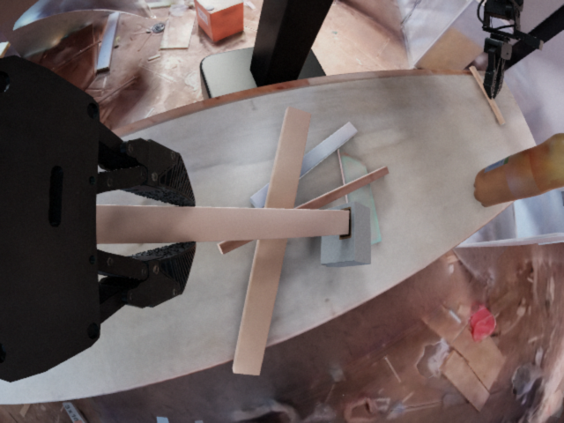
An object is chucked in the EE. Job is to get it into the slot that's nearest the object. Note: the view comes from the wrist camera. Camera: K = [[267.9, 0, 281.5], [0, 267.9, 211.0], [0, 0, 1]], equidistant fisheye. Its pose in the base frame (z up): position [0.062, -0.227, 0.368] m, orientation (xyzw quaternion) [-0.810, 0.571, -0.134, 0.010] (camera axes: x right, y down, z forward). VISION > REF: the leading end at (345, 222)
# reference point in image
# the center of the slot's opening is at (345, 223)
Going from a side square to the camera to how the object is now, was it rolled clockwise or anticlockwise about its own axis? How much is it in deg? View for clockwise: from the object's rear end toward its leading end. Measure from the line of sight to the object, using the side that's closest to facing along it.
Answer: clockwise, 4°
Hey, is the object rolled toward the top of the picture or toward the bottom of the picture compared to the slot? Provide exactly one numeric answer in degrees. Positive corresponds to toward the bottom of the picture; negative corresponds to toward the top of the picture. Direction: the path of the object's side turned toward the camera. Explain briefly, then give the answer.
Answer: Across its leading end, its midline runs from (345, 234) to (346, 210)
Matched to the slot, that would run from (347, 233) to (343, 210)
So it's rolled about 14° toward the bottom of the picture
Final answer: 14
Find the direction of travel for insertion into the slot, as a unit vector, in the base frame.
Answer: [0.14, -0.89, -0.44]
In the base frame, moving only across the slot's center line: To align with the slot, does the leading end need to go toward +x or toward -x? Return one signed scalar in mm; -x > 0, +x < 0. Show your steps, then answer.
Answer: Move toward the bottom of the picture ≈ 1.2 mm, along [-0.96, -0.03, -0.27]
Move away from the viewer ≈ 3.1 mm, along [0.23, 0.46, -0.86]
x: 1.2 × -0.96 + 3.1 × 0.23 = -0.4 mm
Final answer: 0.4
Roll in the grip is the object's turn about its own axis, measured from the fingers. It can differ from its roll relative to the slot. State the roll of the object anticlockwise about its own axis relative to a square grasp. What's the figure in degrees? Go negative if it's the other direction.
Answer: -5
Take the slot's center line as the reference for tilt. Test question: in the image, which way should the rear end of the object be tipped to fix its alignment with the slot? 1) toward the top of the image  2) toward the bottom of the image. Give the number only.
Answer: 1
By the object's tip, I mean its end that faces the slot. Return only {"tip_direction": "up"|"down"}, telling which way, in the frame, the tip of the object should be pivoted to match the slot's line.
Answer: {"tip_direction": "down"}
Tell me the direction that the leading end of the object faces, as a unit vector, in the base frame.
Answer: [0.37, -0.84, -0.39]
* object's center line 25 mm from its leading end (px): (330, 222)
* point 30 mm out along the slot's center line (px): (328, 217)
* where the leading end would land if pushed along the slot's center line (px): (347, 222)
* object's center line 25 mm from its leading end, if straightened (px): (331, 217)
